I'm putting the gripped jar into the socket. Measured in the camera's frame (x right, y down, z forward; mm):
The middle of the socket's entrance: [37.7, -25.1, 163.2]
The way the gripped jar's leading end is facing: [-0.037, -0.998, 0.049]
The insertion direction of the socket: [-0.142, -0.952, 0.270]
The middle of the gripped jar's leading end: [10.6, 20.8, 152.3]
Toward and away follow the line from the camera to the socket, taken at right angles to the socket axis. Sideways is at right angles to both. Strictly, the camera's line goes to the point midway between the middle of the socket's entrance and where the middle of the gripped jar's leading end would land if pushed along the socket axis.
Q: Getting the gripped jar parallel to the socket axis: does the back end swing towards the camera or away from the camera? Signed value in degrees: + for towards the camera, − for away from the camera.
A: 12
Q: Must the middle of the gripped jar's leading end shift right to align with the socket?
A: Yes
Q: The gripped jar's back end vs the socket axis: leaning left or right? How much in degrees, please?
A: 8 deg left
